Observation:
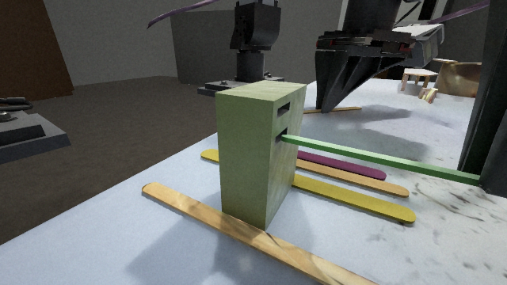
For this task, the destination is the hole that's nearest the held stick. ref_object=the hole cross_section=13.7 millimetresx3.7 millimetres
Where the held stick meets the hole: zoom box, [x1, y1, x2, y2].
[260, 80, 410, 230]
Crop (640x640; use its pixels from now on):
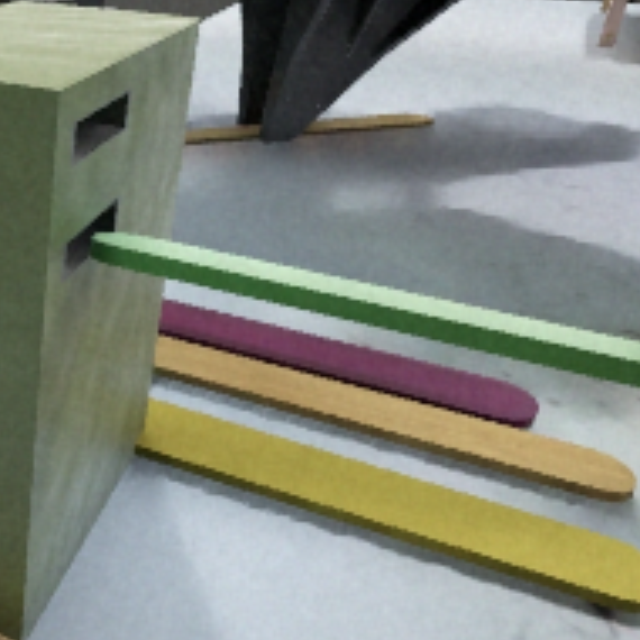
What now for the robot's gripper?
Roll the held stick 16° counterclockwise, as seen from its rear end. Then slide it straight in.
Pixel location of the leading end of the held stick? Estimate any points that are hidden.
[95, 242]
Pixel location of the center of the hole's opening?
[92, 237]
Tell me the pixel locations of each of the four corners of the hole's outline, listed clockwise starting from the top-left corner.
[66, 244], [117, 198], [114, 231], [63, 281]
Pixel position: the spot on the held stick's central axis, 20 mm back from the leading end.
[311, 290]
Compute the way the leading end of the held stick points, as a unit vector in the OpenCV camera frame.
[-0.87, -0.22, 0.44]
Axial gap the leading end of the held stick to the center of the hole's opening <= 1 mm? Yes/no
Yes
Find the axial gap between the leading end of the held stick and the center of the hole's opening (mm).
0.3
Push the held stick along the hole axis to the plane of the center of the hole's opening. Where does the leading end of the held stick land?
[93, 241]
